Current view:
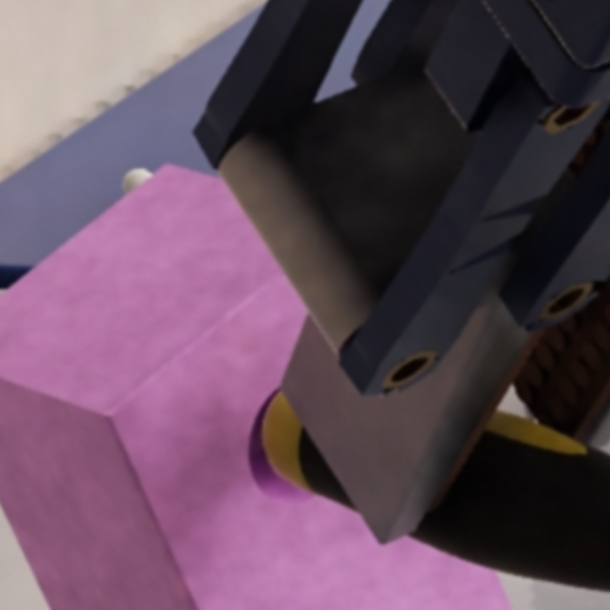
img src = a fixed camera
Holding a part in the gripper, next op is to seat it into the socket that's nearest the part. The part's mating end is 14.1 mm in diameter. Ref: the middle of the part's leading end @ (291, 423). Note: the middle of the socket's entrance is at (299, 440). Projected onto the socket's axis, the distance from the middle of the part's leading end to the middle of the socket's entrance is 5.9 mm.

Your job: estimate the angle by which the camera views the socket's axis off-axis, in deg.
43°

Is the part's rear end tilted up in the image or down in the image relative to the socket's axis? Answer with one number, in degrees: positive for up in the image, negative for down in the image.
1

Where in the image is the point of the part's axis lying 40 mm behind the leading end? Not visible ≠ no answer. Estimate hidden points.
(530, 501)

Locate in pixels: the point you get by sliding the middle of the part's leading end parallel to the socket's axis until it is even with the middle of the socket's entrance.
(259, 412)

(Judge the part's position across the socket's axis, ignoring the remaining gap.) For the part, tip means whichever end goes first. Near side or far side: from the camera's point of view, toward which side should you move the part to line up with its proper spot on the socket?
Far side

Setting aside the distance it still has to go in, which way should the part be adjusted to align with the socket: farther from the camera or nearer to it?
Farther

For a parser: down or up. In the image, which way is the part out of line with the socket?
up

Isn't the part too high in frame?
Yes
